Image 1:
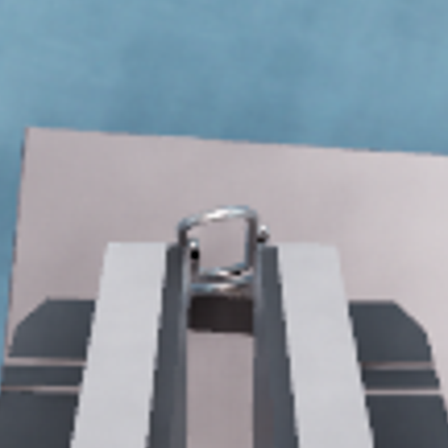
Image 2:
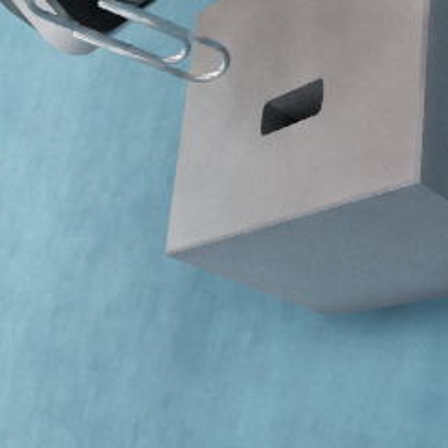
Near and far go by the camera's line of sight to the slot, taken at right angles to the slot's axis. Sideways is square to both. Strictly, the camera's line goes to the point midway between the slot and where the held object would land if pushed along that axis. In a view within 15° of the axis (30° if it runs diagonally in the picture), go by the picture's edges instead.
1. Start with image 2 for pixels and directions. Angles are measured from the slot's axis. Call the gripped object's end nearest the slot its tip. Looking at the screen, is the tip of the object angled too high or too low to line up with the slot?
Too high

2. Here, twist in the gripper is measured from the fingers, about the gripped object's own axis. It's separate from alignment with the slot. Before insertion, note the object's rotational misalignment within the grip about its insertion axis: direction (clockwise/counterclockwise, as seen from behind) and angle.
Counterclockwise, 11°

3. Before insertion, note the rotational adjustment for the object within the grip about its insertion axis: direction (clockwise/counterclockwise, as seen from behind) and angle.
Clockwise, 11°

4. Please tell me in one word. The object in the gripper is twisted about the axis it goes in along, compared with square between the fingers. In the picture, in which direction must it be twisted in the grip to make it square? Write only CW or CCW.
CW

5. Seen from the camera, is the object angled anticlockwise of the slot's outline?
Yes

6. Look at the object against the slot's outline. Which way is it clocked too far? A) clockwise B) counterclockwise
B

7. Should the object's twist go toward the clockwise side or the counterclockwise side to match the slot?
clockwise
